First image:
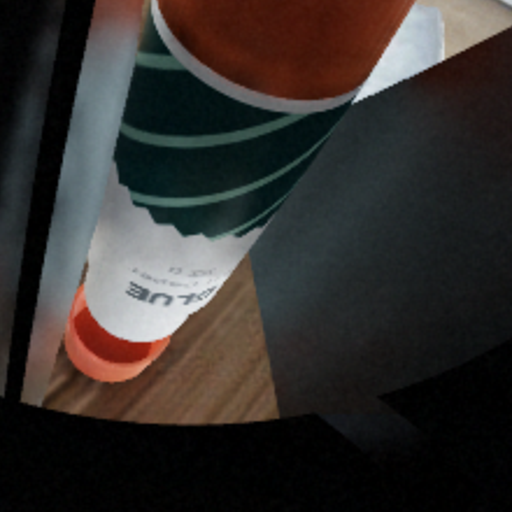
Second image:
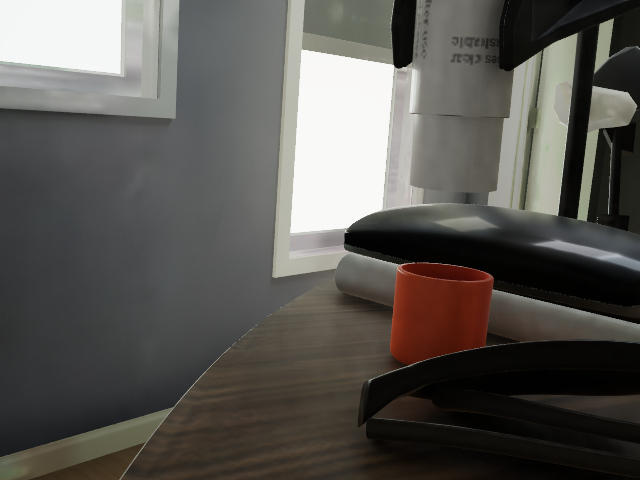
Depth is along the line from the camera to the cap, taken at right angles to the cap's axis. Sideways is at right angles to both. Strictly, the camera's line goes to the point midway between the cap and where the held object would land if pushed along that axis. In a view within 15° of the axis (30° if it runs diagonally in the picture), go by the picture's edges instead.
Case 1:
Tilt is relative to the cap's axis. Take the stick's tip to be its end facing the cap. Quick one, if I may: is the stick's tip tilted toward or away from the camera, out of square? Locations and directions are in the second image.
Away
